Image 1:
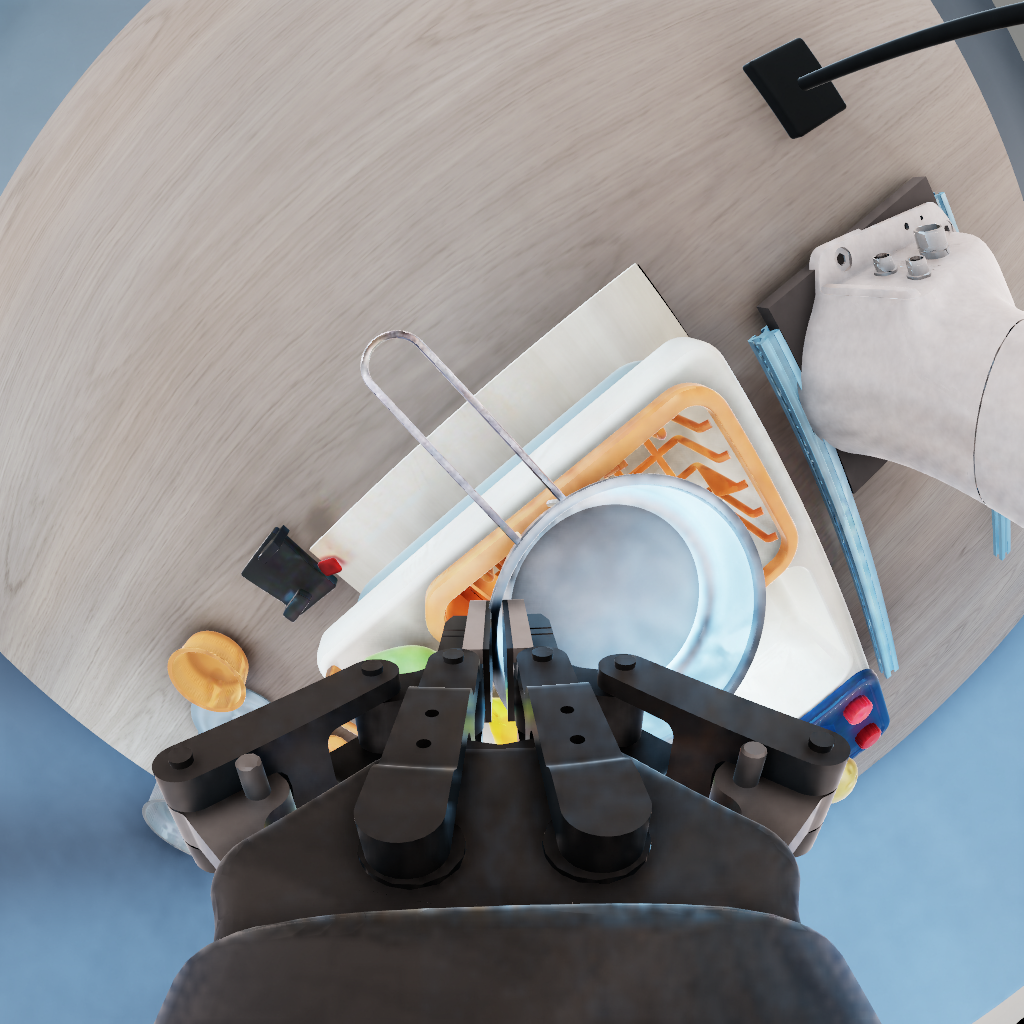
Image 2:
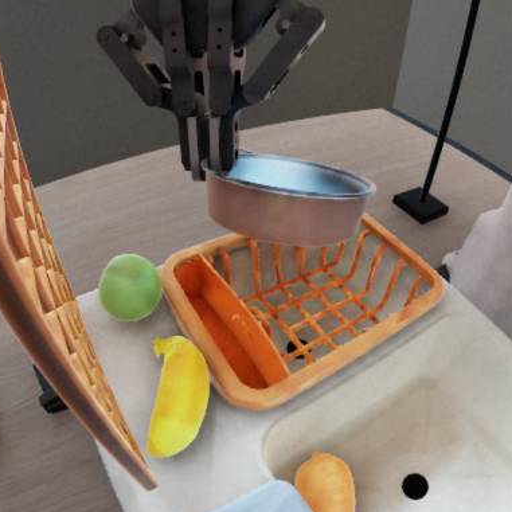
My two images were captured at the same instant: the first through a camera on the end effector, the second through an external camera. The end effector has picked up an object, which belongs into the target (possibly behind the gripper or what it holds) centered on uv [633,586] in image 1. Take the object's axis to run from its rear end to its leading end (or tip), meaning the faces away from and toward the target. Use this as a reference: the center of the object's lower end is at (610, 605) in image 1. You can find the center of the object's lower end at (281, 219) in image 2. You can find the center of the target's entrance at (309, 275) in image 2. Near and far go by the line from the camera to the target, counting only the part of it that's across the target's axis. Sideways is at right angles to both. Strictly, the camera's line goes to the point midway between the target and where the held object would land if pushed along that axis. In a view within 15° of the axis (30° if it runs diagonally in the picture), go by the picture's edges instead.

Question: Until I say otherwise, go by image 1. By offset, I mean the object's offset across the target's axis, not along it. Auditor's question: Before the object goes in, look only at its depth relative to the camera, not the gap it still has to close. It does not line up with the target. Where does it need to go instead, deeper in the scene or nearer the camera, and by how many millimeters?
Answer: Deeper in the scene, 21.4 mm
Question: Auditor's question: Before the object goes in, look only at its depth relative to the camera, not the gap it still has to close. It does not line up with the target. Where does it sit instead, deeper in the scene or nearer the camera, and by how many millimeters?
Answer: Nearer the camera, 21.4 mm
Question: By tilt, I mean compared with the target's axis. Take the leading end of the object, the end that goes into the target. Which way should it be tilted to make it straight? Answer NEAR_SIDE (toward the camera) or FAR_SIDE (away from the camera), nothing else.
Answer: NEAR_SIDE
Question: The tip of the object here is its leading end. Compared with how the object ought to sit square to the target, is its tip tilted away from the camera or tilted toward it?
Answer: Away from the camera
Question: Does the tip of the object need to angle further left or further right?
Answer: Further right
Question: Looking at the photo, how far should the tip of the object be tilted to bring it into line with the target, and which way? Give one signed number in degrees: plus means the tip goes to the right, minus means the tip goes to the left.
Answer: 11°
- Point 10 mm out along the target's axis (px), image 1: (640, 599)
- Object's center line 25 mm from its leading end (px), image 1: (635, 625)
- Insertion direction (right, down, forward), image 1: [-0.12, -0.42, 0.90]
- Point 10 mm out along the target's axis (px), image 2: (311, 263)
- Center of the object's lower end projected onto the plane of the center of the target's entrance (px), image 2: (278, 256)
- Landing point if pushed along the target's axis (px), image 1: (590, 565)
